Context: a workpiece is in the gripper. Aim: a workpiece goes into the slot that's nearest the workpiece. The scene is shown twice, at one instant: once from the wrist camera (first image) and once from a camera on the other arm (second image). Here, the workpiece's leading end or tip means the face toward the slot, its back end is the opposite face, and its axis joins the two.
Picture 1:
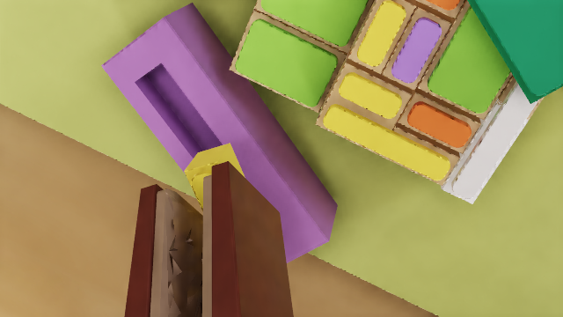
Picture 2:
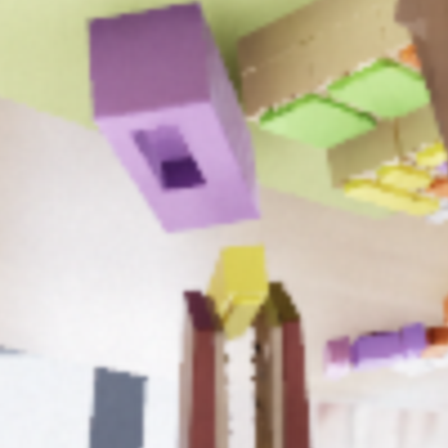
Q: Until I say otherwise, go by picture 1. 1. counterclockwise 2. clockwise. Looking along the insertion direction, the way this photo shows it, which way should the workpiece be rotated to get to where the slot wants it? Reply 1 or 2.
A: 1
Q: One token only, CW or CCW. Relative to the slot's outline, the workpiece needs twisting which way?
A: CCW
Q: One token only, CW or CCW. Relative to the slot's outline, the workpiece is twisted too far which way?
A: CW
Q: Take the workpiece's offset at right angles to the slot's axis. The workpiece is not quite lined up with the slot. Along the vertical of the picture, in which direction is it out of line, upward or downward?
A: Downward
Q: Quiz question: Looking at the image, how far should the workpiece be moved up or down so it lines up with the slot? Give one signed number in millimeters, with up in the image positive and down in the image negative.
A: +12.0 mm
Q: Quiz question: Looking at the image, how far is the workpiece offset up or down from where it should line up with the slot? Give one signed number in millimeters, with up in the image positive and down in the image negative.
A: -12.0 mm
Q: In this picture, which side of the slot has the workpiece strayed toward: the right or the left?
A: It has strayed toward the right.
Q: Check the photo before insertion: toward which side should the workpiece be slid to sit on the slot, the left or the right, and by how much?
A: The left, 17.5 mm
